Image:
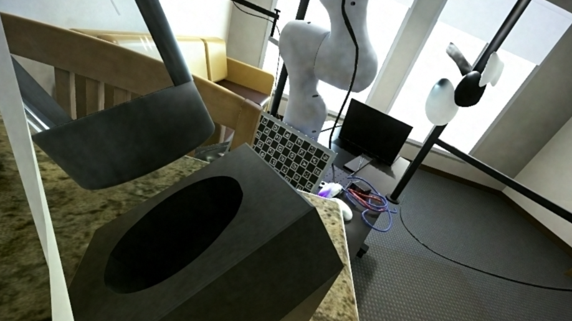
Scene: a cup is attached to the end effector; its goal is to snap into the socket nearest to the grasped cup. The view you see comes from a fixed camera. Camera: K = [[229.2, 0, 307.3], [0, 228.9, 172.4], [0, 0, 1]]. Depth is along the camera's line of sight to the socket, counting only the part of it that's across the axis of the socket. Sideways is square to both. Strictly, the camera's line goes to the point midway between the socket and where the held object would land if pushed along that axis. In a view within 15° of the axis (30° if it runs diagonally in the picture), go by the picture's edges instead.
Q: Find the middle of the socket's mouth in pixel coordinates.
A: (177, 221)
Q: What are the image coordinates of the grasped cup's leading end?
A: (156, 153)
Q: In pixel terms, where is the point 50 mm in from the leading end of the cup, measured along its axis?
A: (93, 63)
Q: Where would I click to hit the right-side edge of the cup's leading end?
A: (211, 127)
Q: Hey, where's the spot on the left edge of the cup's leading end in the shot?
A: (84, 188)
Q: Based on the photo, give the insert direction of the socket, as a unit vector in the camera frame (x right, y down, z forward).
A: [0.35, 0.76, 0.55]
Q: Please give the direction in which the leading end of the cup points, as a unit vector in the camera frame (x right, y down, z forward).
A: [0.28, 0.83, 0.49]
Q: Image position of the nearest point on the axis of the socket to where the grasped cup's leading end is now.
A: (135, 181)
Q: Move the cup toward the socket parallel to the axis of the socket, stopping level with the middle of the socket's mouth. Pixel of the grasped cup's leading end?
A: (189, 190)
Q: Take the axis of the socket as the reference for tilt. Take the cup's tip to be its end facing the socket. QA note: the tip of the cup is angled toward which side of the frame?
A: Left
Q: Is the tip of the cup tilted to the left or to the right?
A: The tip is tilted to the left.
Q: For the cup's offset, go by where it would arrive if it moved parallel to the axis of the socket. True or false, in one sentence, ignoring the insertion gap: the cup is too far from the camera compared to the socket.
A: True, it is too far from the camera.
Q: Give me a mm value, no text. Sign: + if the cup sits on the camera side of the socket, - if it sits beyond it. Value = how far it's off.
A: -25.4
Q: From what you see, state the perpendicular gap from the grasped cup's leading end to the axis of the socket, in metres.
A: 0.0300 m
